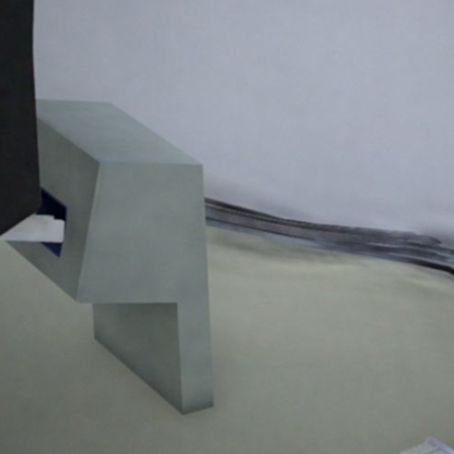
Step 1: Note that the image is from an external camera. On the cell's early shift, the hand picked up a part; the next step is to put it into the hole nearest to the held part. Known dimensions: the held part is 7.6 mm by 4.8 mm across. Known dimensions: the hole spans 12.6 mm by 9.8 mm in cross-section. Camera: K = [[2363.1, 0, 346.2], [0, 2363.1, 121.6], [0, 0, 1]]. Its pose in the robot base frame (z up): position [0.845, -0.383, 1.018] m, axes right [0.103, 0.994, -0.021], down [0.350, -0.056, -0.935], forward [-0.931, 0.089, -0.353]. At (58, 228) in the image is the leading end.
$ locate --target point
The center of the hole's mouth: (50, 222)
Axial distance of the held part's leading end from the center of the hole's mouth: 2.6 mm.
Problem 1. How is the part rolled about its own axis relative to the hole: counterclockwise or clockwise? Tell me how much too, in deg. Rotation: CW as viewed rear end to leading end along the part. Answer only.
Counterclockwise, 16 degrees
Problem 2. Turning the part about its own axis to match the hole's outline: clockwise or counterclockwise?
Clockwise
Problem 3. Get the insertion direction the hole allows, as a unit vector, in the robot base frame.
[-0.41, 0.88, -0.24]
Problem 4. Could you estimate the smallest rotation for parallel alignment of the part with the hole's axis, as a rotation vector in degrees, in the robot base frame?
[1, 1, 1]
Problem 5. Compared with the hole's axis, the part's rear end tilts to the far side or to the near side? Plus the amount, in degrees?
Far side, 1 degree
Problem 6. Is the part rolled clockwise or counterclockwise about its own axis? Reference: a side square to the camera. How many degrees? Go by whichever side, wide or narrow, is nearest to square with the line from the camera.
Clockwise, 2 degrees
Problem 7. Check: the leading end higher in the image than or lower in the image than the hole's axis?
Lower
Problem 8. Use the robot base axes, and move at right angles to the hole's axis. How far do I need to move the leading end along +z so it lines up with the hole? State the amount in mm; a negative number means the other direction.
-1.6
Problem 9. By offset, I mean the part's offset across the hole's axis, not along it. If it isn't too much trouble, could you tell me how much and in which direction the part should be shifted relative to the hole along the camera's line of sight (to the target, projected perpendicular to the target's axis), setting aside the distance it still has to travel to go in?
9.2 mm away from the camera
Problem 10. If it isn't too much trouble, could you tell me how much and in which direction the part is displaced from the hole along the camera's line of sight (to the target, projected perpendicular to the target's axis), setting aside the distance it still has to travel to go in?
9.2 mm toward the camera
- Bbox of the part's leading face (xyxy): [50, 216, 67, 242]
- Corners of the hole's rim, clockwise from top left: (41, 189), (67, 209), (59, 255), (33, 234)
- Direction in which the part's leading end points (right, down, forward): [0.85, 0.06, 0.53]
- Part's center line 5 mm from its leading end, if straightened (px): (35, 228)
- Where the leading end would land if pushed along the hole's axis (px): (70, 229)
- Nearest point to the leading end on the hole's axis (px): (38, 221)
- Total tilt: 1 degree
